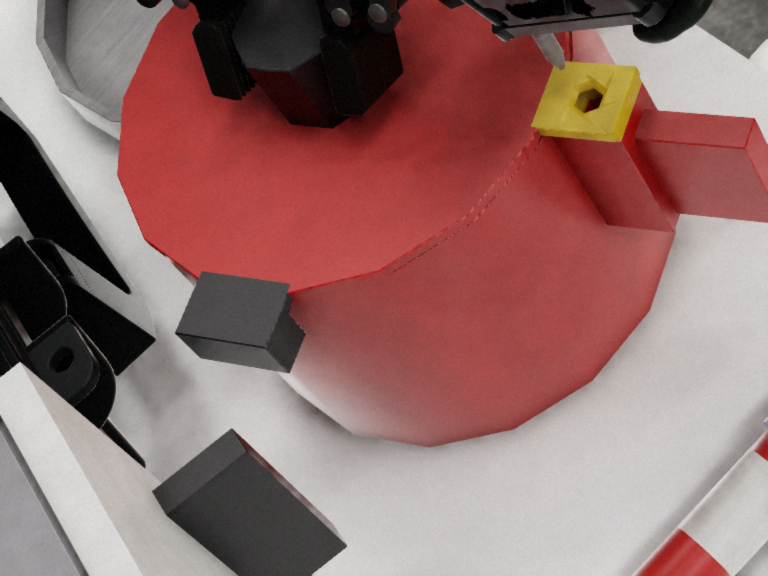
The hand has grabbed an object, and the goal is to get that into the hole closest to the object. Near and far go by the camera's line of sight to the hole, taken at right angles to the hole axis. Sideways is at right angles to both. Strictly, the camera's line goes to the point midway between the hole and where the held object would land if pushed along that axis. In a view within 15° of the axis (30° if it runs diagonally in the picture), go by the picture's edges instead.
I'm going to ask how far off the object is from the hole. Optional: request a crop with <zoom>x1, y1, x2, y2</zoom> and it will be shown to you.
<zoom>500, 10, 640, 150</zoom>
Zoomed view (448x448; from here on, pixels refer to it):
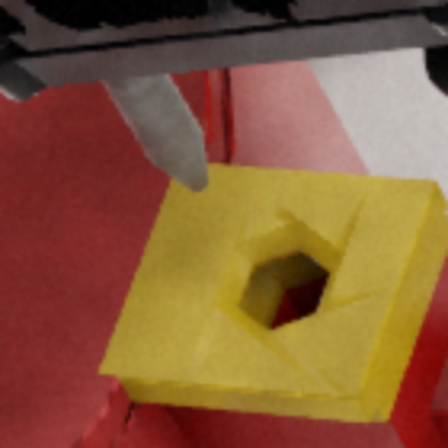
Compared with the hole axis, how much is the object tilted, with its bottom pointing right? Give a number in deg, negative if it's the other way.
0
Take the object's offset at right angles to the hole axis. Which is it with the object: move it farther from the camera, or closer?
Move it closer to the camera, 3 mm.
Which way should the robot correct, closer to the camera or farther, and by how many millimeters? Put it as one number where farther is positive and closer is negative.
-3 mm
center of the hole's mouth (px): [277, 279]
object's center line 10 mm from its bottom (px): [149, 100]
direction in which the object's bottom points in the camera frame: [0.40, 0.48, 0.78]
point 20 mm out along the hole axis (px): [177, 110]
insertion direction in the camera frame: [0.40, 0.48, 0.78]
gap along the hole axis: 9 mm
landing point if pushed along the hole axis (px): [241, 255]
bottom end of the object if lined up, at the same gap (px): [236, 209]
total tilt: 0°
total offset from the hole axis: 4 mm
